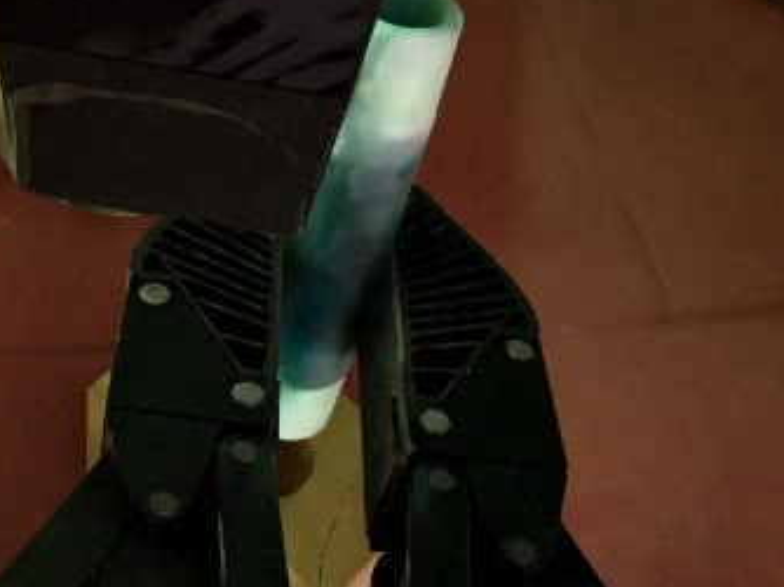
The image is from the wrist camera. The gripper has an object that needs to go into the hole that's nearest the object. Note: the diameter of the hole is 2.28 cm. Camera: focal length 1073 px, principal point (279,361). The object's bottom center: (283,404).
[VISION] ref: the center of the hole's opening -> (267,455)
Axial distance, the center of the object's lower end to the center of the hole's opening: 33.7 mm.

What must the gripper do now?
Tilt the object's rear end 10 degrees nearer to the camera, pivoting on its bottom. Move the object 6.4 mm further from the camera. Then push it straight in.
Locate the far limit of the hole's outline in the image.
(279,416)
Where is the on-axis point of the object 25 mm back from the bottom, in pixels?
(307,320)
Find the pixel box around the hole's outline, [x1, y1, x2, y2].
[219, 414, 314, 499]
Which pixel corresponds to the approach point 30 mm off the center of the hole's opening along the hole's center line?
(287,389)
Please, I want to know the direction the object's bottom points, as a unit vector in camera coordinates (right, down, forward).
[-0.18, 0.68, 0.71]
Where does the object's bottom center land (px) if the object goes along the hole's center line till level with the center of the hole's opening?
(260,478)
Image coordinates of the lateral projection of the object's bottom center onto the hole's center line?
(290,380)
